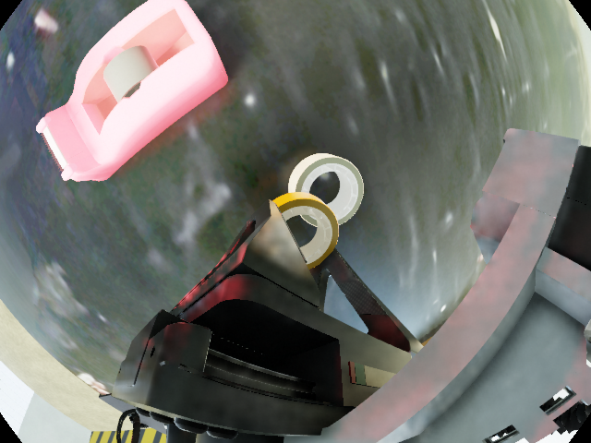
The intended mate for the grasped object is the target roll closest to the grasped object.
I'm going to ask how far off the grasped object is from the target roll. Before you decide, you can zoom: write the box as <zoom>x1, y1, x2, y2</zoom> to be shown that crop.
<zoom>160, 70, 430, 340</zoom>
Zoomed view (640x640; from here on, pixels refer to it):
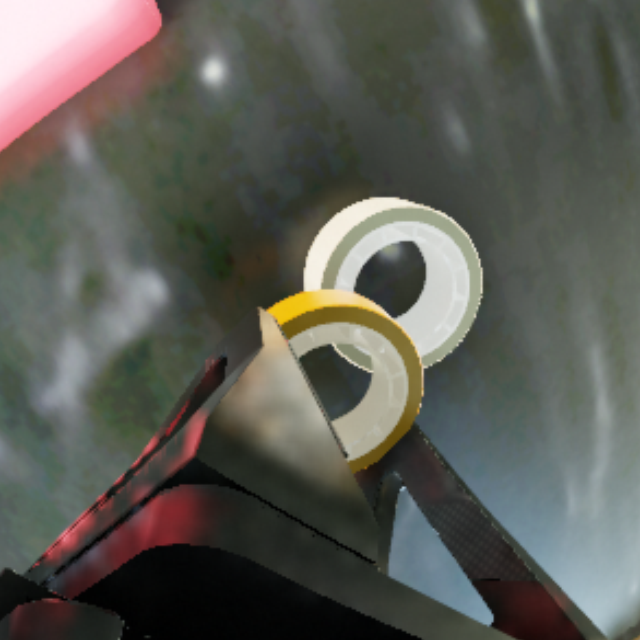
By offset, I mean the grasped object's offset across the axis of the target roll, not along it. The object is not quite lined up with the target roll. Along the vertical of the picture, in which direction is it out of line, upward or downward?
Downward
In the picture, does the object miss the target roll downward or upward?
It misses downward in the picture.
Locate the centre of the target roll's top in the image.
[404, 293]
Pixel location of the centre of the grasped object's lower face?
[321, 375]
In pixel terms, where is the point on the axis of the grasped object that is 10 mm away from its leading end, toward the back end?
[331, 393]
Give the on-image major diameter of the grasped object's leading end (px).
178 px
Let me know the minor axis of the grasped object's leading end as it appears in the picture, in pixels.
159 px
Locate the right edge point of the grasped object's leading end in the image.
[405, 368]
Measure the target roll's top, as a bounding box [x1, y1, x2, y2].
[317, 204, 483, 375]
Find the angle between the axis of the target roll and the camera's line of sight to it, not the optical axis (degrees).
26°
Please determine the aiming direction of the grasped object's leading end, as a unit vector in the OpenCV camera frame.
[-0.22, -0.37, 0.90]
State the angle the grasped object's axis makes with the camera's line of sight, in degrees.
27°
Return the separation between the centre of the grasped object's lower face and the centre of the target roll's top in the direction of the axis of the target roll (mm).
1 mm
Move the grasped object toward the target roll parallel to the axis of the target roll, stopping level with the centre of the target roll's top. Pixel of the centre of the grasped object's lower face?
[320, 374]
